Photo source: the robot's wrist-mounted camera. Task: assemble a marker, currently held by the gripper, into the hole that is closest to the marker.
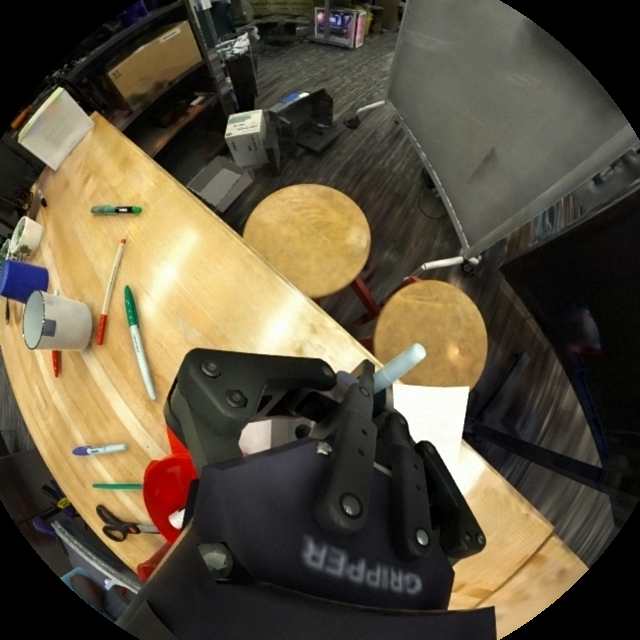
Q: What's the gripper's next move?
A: Swing the marker's tail end 2 deg down in the image, pivoting on its leading end. Move the marker 2.1 mm away from the camera. Then slide it straight in.
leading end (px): (311, 426)
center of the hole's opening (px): (303, 433)
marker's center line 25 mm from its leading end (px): (329, 415)
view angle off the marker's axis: 33 deg
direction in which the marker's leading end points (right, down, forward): [-0.48, 0.61, 0.63]
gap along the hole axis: 18.9 mm
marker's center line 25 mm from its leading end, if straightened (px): (329, 417)
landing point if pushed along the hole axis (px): (300, 432)
